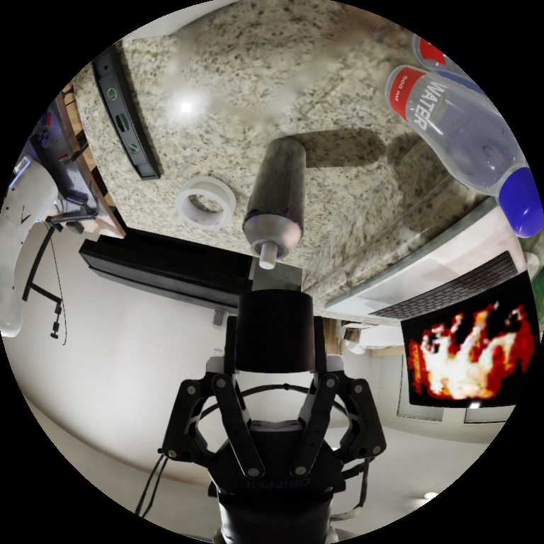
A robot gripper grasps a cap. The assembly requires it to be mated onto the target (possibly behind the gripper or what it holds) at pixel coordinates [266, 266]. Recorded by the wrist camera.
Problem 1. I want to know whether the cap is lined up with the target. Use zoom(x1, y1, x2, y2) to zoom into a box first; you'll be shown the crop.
zoom(190, 220, 330, 360)
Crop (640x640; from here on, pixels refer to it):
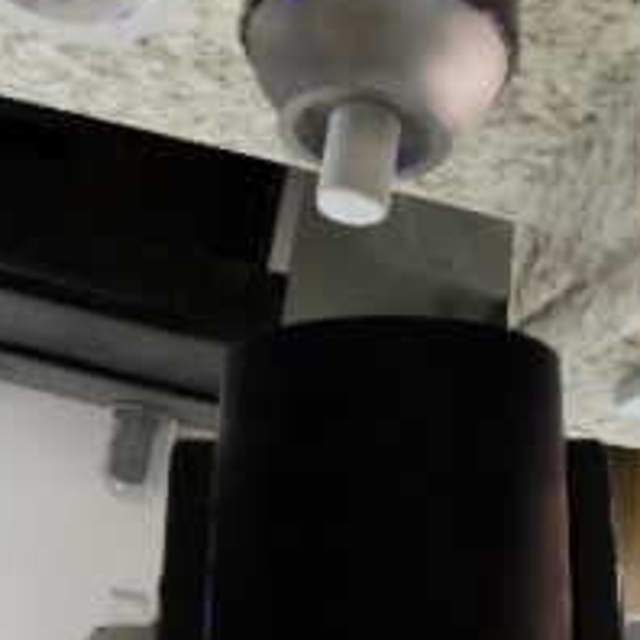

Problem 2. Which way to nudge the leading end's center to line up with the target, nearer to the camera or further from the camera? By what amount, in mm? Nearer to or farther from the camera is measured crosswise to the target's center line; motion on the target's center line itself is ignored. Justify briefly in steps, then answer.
Leading end at (391, 371), target at (351, 211)
Gap along the axis ≈ 25.2 mm
Pushed straight on, it lands at (409, 222)
Its miss has a component of 2.7 px further from the camera
Scale that way ≈ 2.72 px/mm
Offset = 2.7 / 2.72 = 1.0 mm
Answer: Nearer, 1.0 mm

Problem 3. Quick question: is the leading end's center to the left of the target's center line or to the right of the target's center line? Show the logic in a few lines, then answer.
Leading end at (391, 371), target at (351, 211)
Gap along the axis ≈ 25.2 mm
Pushed straight on, it lands at (409, 222)
Its miss has a component of 59.4 px to the right
Scale that way ≈ 6.16 px/mm
Offset = 59.4 / 6.16 = 9.6 mm
Answer: Right

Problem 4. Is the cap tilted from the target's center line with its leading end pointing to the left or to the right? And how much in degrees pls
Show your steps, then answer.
Leading end at (391, 371)
30 mm back along its center line: (388, 570)
If it were straight, that would be at (365, 568)
The difference has a component of 23.6 px to the right
At about 6.97 px/mm, that's 23.6 / 6.97 = 3.4 mm
Its back end leans asin(3.4 / 30) = 7° that way, so its leading end points to the left
Answer: Left, 7 degrees
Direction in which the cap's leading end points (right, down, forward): [0.02, -0.91, 0.42]
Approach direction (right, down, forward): [0.13, -0.90, 0.42]
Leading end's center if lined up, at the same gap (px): (328, 360)
